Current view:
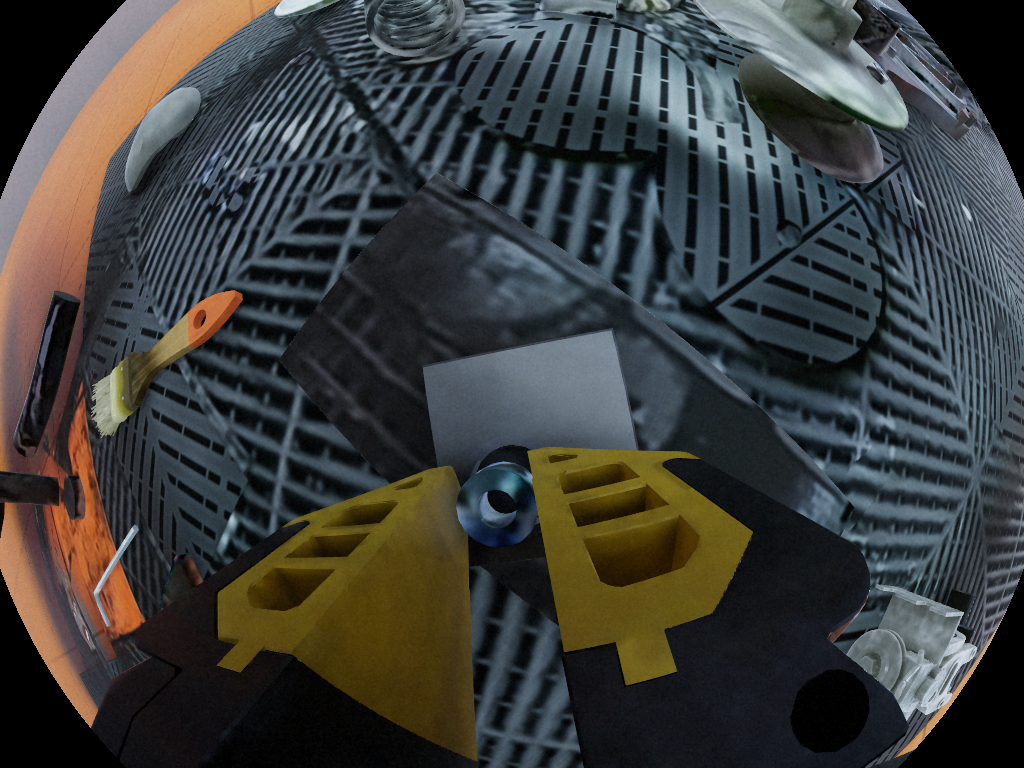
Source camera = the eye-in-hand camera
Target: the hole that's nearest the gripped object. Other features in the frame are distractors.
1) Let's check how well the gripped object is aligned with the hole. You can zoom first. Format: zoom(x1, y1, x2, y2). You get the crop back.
zoom(410, 380, 570, 540)
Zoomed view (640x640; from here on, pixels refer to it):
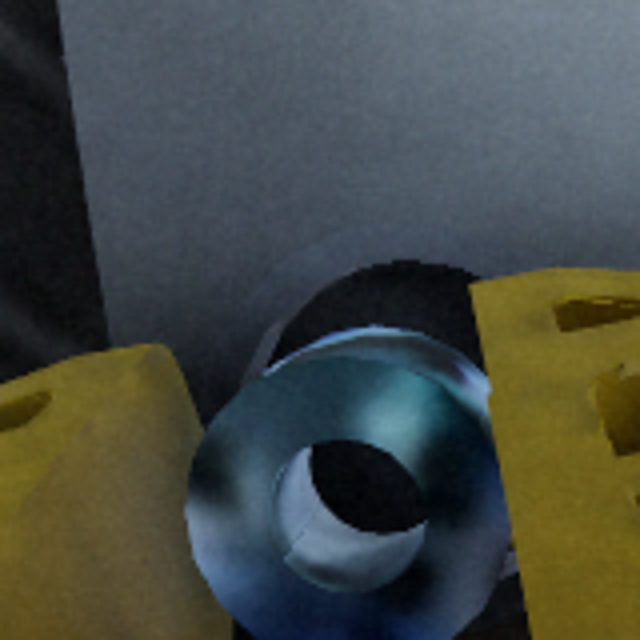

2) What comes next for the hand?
Swing the gripped object's tail end 3.5° up in the image, pivoting on its leading end. Then guide it straight in.
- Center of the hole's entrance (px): (408, 435)
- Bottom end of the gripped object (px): (381, 465)
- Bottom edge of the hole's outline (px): (408, 605)
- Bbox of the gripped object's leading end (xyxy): [242, 326, 523, 597]
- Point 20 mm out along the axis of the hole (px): (371, 489)
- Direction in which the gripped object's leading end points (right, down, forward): [0.13, 0.07, 0.99]
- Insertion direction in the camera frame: [0.10, 0.13, 0.99]

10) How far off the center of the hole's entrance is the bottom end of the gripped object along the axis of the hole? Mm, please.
Unclear from nearly end-on: probably 3 to 14 mm. A look from the side would settle it.
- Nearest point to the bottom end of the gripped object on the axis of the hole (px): (401, 446)
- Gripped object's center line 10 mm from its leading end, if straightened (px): (360, 493)
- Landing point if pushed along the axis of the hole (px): (389, 453)
